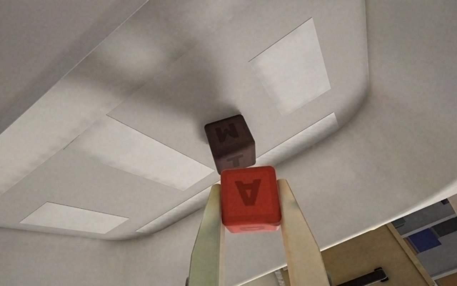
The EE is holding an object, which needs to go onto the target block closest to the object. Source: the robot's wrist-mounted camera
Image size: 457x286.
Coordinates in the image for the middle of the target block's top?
[236, 161]

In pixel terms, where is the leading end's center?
[248, 175]

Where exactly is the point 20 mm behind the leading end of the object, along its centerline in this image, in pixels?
[251, 205]

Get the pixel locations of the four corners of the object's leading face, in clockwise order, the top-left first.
[220, 168], [273, 163], [272, 181], [228, 185]

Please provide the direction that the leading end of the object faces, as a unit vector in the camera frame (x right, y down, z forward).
[-0.04, -0.87, 0.49]

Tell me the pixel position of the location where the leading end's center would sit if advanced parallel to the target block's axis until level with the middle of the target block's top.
[237, 148]

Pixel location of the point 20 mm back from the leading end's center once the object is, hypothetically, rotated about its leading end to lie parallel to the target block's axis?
[259, 202]

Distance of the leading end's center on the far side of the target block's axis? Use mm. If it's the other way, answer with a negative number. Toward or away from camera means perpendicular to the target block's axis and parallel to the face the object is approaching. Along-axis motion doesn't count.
-16.9

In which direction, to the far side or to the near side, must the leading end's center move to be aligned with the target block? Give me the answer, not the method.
far side

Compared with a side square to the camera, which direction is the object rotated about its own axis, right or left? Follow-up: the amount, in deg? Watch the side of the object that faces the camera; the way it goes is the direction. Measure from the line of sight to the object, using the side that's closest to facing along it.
2 deg left

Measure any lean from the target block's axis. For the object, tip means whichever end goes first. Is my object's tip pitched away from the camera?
No.

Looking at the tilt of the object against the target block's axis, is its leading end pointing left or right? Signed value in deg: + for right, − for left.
16

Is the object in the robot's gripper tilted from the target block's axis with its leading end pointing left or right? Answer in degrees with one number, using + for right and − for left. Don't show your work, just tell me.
16
